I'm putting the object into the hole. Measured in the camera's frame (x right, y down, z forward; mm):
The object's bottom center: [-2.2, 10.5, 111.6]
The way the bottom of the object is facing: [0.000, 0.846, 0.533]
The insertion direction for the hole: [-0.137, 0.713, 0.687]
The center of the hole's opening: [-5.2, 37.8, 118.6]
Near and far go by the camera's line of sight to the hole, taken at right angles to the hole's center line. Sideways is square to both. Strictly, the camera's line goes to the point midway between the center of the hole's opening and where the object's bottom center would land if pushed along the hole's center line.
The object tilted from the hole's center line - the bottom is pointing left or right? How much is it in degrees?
Right, 9 degrees

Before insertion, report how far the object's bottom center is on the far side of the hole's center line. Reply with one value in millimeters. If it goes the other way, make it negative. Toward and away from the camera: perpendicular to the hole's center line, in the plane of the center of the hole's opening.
14

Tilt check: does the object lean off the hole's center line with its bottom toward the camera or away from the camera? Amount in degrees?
Toward, 11 degrees

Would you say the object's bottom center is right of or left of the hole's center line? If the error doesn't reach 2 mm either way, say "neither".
Left
